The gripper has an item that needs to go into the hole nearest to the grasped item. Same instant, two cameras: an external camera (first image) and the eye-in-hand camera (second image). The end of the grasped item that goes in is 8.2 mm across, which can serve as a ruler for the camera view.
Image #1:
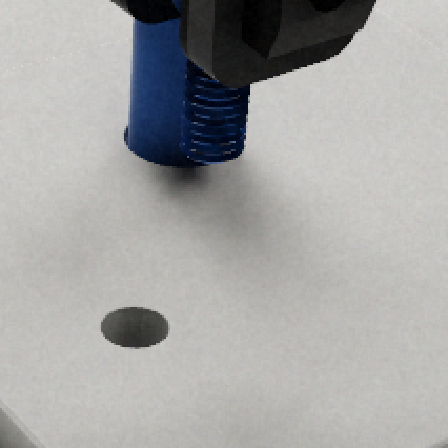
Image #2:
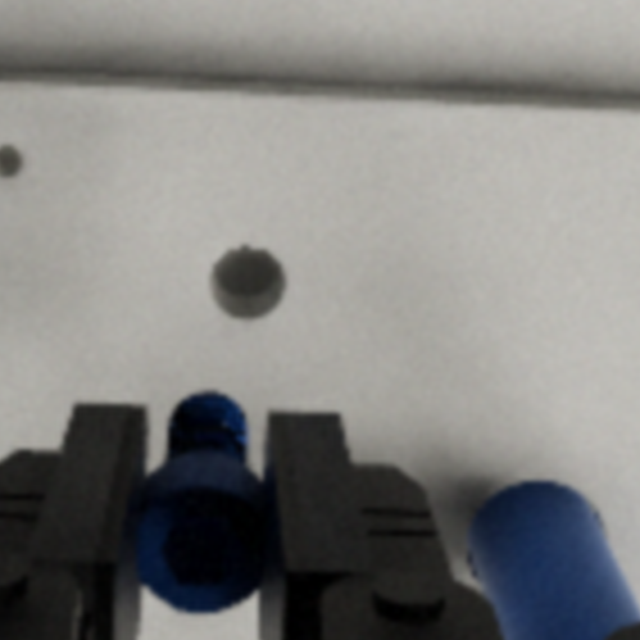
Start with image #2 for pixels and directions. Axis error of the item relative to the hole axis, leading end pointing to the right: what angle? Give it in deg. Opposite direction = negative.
1

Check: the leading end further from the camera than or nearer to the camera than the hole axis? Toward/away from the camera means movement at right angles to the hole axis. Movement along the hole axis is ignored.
further

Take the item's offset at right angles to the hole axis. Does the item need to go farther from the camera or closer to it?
Closer to the camera, by 7.4 mm.

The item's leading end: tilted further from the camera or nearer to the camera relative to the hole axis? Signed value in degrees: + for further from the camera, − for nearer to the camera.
-1

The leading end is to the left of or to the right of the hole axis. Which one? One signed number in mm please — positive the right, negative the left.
-4.5

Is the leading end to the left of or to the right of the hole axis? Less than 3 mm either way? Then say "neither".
left

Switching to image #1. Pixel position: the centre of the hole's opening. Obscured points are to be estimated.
(135, 326)

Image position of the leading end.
(211, 148)

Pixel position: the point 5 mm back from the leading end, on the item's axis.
(215, 114)

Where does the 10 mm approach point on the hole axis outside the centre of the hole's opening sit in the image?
(137, 263)

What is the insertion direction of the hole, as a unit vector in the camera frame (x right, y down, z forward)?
[-0.08, 0.88, 0.48]

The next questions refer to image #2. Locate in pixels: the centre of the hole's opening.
(246, 283)

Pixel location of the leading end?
(208, 426)

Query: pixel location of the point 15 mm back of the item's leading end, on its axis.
(205, 487)

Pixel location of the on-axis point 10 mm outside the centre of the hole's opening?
(248, 309)

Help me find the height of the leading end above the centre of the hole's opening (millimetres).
27.2 mm

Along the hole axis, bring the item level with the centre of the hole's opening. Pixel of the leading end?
(210, 342)

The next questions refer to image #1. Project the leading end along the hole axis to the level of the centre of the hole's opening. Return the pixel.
(200, 325)

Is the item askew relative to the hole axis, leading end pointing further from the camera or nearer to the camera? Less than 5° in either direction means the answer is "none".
none

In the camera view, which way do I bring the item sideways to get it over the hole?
To the left
